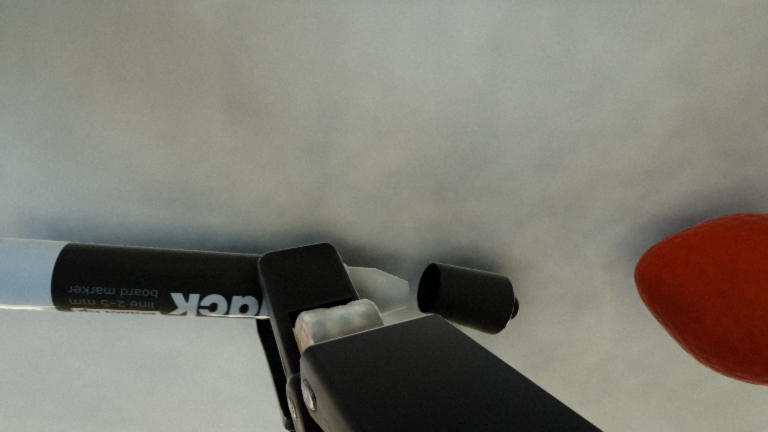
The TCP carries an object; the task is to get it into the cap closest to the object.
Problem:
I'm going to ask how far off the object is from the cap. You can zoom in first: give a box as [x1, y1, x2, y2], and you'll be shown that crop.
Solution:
[330, 230, 480, 380]
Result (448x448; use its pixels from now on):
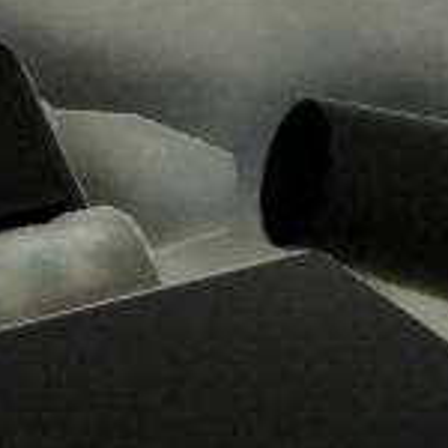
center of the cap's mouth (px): [294, 173]
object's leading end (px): [226, 192]
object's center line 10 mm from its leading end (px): [129, 186]
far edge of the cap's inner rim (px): [264, 166]
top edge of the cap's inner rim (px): [310, 100]
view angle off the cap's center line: 65 degrees
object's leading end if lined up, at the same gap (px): [255, 163]
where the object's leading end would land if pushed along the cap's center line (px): [263, 200]
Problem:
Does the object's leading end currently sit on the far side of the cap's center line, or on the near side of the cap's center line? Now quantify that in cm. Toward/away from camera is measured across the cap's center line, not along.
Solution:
0.57 cm to the far side
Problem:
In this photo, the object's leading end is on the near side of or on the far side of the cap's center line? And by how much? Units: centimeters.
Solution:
0.57 cm to the far side
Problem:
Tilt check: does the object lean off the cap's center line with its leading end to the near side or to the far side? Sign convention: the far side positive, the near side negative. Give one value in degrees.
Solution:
-6
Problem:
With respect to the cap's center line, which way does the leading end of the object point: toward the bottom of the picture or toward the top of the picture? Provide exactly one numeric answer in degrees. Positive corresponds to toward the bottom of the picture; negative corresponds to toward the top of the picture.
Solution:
-10
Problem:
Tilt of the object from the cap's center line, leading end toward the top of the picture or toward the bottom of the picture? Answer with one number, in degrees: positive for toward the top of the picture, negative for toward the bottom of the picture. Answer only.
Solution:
10
